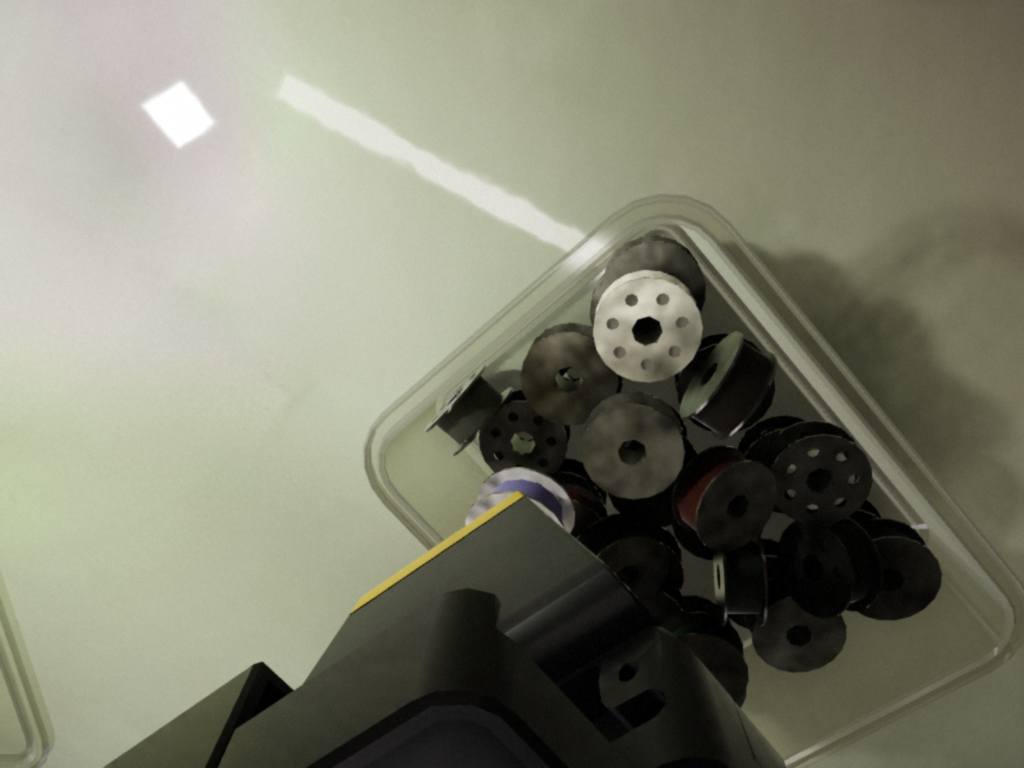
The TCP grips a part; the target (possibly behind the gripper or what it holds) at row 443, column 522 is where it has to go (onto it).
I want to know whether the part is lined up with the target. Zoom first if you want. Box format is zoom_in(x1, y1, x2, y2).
zoom_in(410, 340, 690, 620)
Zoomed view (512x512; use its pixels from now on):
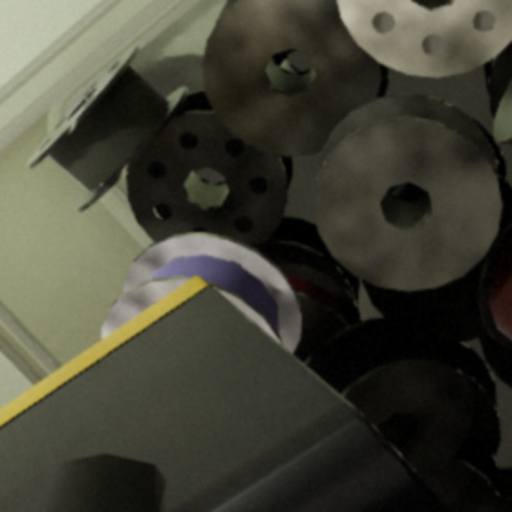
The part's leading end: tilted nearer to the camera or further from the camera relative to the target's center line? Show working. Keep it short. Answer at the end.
Leading end at (212, 308)
10 mm back along its center line: (189, 365)
If it were straight, that would be at (200, 352)
The difference has a component of 17.1 px further from the camera
At about 8.13 px/mm, that's 17.1 / 8.13 = 2.1 mm
Its rear end leans asin(2.1 / 10) = 12° that way, so its leading end points nearer to the camera
=> Nearer
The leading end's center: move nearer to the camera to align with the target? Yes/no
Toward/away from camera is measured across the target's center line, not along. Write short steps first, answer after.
Leading end at (212, 308), target at (206, 189)
Gap along the axis ≈ 22.6 mm
Pushed straight on, it lands at (235, 226)
Its miss has a component of 26.9 px further from the camera
Scale that way ≈ 7.08 px/mm
Offset = 26.9 / 7.08 = 3.8 mm
=> Yes
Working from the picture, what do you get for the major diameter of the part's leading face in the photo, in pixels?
184 px
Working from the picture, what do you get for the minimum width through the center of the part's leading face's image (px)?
140 px
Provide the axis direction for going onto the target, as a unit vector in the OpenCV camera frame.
[0.15, -0.32, 0.94]
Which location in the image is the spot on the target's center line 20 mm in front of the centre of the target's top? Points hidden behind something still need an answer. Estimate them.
(183, 256)
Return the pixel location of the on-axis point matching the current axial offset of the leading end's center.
(179, 266)
